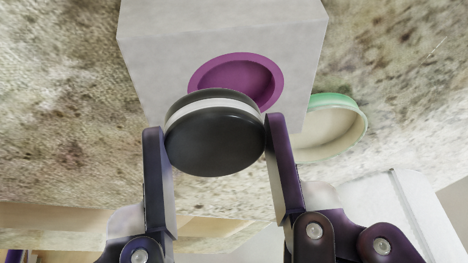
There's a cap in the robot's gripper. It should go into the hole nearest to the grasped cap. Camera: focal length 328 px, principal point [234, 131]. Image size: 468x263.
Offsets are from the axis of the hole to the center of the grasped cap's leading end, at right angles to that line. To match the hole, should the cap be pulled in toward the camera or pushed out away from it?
Pushed out
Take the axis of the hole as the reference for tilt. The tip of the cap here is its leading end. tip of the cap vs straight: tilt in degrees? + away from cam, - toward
+3.5°
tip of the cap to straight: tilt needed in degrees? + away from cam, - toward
-3.5°
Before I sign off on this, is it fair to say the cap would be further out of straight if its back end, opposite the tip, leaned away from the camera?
No
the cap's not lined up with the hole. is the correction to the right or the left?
to the right
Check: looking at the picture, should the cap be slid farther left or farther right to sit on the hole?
Farther right
